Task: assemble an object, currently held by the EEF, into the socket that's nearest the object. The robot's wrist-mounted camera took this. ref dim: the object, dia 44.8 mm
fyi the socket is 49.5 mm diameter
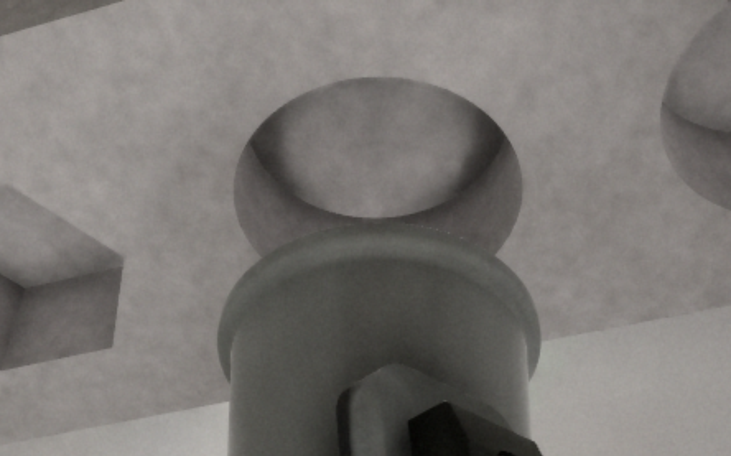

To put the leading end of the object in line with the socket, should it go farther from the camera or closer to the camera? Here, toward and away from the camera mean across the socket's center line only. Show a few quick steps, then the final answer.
Leading end at [377, 335], socket at [377, 199]
Gap along the axis ≈ 42.1 mm
Pushed straight in, it lands at [376, 152]
Its miss has a component of 46.5 px closer to the camera
Scale that way ≈ 4.68 px/mm
Offset = 46.5 / 4.68 = 9.9 mm
Answer: farther
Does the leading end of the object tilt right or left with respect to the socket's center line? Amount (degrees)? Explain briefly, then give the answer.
Leading end at [377, 335]
10 mm back along its center line: [378, 389]
If it were straight, that would be at [378, 389]
The difference has a component of 0.4 px left
At about 7.43 px/mm, that's 0.4 / 7.43 = 0.1 mm
Its rear end leans asin(0.1 / 10) = 1° that way, so its leading end points right
Answer: 1° right
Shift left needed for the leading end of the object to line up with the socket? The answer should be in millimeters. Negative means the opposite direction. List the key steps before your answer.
Leading end at [377, 335], socket at [377, 199]
Gap along the axis ≈ 42.1 mm
Pushed straight in, it lands at [376, 152]
Its miss has a component of 0.3 px left
Scale that way ≈ 5.94 px/mm
Offset = 0.3 / 5.94 = 0.1 mm
Answer: -0.1
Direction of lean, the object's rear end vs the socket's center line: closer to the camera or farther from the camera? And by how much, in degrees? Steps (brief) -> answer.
If it were straight, the object would be seen about 46° from end-on
It's seen about 47° from end-on
Its rear end leans 47 - 46 = 1° farther from the camera, so its leading end points closer to the camera
Answer: 1° farther
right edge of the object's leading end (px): [538, 335]
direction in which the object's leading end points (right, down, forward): [0.04, -0.72, 0.69]
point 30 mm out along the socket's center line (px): [378, 323]
